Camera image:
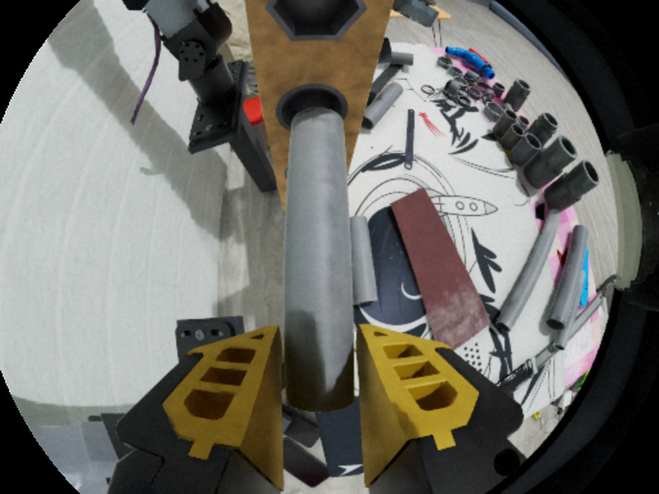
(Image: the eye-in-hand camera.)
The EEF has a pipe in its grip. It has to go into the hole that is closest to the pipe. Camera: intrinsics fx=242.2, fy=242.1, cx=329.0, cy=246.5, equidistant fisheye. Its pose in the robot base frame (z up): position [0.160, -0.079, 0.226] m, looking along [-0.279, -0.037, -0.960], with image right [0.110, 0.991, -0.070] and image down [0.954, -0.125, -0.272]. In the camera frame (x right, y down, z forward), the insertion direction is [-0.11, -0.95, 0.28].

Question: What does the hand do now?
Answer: Tilt the pipe's back end 5° to the right, pivoting on its leading end. Move the pipe 1.9 mm to the left and 5.5 mm nearer to the camera. Then guide it straight in.
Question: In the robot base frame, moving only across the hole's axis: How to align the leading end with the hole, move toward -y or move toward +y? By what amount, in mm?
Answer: 1.7 mm -y
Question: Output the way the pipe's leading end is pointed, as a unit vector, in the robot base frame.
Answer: [-1.00, 0.09, 0.02]
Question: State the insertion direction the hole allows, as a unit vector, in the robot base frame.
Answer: [-1.00, 0.00, 0.00]
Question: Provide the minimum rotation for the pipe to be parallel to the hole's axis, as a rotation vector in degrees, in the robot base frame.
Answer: [0, -1, 5]
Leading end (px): x=317, y=124
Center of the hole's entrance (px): x=312, y=111
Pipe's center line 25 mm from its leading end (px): x=317, y=164
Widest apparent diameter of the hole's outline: 61 px
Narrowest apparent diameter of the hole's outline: 43 px
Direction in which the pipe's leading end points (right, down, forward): [-0.02, -0.97, 0.25]
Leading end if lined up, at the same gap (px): x=312, y=117
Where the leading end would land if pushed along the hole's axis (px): x=316, y=118
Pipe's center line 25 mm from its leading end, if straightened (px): x=322, y=162
